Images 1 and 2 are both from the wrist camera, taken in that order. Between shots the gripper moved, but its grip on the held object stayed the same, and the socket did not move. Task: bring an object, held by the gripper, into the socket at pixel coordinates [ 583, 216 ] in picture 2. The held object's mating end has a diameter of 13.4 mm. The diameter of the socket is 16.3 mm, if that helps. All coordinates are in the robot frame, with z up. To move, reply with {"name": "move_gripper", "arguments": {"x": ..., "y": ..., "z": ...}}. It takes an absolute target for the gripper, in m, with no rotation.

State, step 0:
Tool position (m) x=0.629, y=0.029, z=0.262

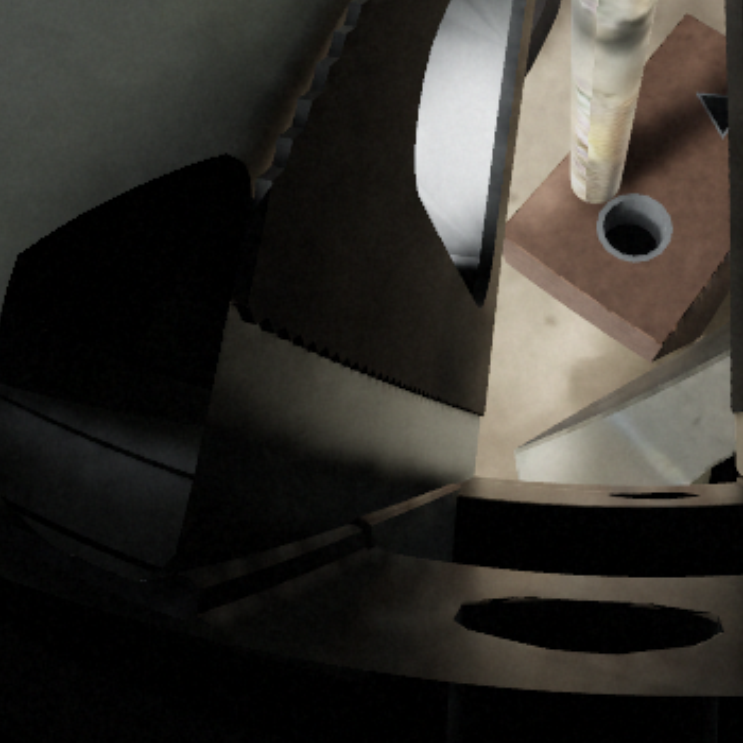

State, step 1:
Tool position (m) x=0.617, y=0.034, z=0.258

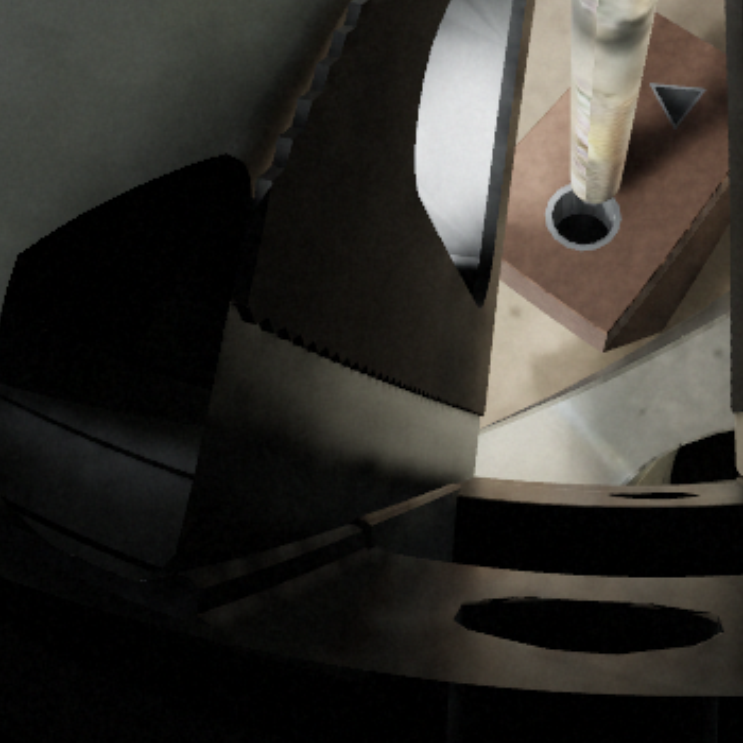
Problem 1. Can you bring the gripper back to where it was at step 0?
{"name": "move_gripper", "arguments": {"x": 0.629, "y": 0.029, "z": 0.262}}
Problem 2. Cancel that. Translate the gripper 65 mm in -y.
{"name": "move_gripper", "arguments": {"x": 0.617, "y": -0.031, "z": 0.258}}
